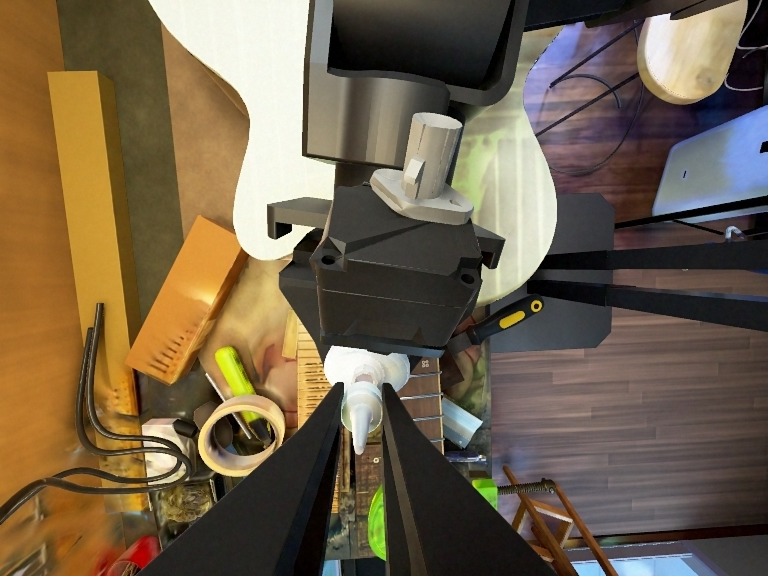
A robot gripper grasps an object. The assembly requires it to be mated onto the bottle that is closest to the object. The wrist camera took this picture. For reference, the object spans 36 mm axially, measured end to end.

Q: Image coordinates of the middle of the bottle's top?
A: (364, 383)
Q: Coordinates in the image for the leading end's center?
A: (362, 401)
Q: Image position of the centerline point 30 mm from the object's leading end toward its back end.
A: (359, 440)
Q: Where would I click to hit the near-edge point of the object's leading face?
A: (364, 381)
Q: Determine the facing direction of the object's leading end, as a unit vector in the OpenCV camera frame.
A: [-0.05, 0.06, 1.00]
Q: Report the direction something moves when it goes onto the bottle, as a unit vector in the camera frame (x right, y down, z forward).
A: [-0.03, -0.08, 1.00]
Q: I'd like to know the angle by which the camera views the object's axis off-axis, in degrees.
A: 20.2°
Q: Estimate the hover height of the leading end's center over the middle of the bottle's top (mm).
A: 12.5 mm
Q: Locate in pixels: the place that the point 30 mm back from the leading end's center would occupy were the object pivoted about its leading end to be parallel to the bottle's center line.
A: (357, 453)
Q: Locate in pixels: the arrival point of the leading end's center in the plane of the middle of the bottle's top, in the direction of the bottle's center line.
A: (364, 387)
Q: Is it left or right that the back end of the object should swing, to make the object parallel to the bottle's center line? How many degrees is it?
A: left, 0.6°
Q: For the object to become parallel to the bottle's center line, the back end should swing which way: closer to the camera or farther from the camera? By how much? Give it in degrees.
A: farther, 7.7°
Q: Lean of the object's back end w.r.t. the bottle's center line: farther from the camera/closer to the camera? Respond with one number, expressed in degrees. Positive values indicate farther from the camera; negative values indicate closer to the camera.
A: -7.7
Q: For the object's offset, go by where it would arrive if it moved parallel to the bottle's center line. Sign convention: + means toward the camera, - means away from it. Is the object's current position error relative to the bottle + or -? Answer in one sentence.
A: The error is -.
